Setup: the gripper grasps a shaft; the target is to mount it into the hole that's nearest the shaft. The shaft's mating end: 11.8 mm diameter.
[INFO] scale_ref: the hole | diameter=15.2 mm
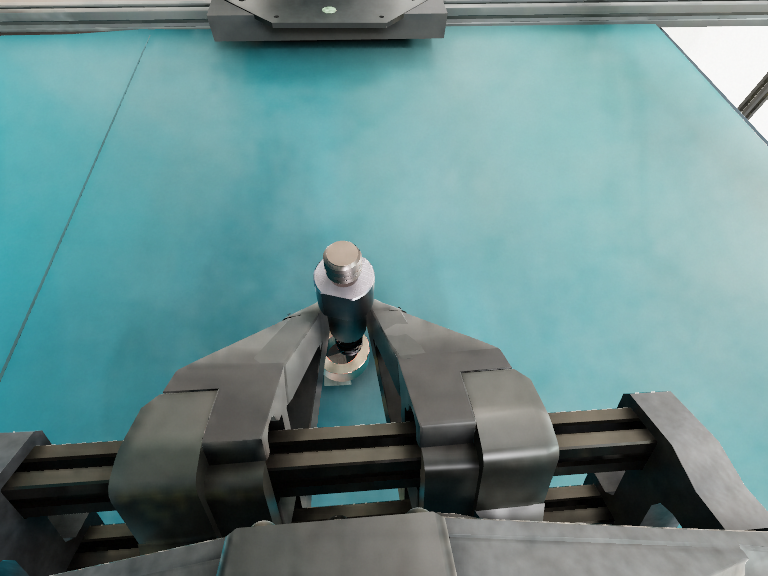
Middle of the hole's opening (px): [341, 347]
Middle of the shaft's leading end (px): [349, 345]
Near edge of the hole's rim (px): [343, 363]
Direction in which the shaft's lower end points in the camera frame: [-0.04, 0.53, 0.84]
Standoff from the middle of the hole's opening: 6.0 mm
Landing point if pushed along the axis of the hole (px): [350, 350]
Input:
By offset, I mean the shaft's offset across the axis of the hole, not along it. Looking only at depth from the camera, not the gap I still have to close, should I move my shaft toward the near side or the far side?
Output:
Toward the far side.
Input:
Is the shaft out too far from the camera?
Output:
No
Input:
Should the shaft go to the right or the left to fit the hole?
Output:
It should go to the left.
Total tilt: 1 degree
